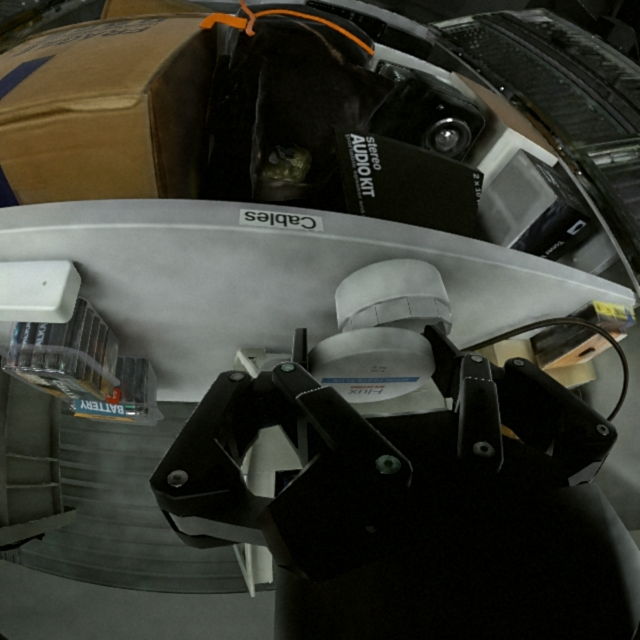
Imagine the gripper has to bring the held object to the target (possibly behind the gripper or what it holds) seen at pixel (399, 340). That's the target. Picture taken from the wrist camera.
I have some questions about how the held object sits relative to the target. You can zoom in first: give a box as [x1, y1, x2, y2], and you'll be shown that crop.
[140, 190, 470, 520]
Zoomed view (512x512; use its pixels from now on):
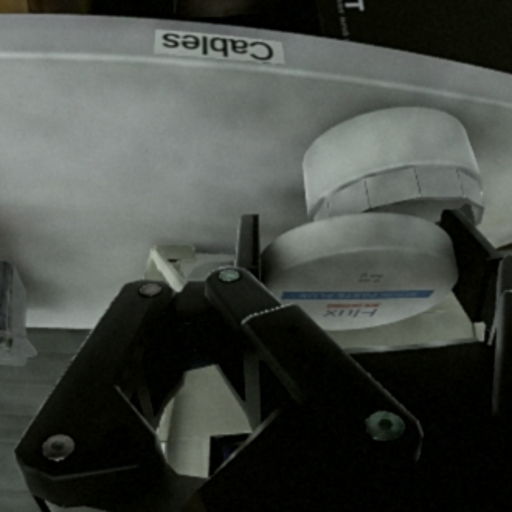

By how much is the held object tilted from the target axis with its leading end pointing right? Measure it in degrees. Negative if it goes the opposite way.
1.4

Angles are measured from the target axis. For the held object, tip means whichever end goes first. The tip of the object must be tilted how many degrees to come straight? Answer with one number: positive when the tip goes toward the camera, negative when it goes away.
+9.2°

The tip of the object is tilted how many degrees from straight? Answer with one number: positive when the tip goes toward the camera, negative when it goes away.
-9.2°
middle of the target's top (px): x=403, y=233
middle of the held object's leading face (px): x=354, y=262
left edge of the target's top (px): x=319, y=249
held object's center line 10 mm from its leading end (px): x=358, y=290
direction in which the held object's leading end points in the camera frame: [-0.04, -0.83, 0.55]
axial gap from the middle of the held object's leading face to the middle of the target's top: 7.8 mm
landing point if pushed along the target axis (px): x=351, y=240
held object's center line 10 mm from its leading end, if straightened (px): x=359, y=292
